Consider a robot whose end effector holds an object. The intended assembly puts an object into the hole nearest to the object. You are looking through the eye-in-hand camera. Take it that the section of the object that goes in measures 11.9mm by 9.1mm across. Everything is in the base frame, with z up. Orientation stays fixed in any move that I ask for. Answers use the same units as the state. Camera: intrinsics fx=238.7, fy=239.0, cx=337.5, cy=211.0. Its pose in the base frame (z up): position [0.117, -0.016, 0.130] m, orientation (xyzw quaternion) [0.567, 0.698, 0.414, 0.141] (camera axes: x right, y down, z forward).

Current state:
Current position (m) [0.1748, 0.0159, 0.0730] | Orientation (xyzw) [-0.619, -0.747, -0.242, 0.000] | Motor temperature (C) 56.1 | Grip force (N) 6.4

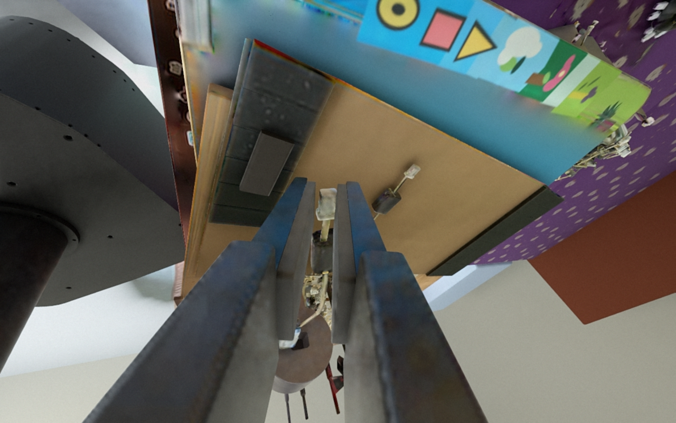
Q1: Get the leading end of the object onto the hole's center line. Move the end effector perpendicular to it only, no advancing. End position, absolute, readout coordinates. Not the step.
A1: [0.1748, 0.0259, 0.0739]
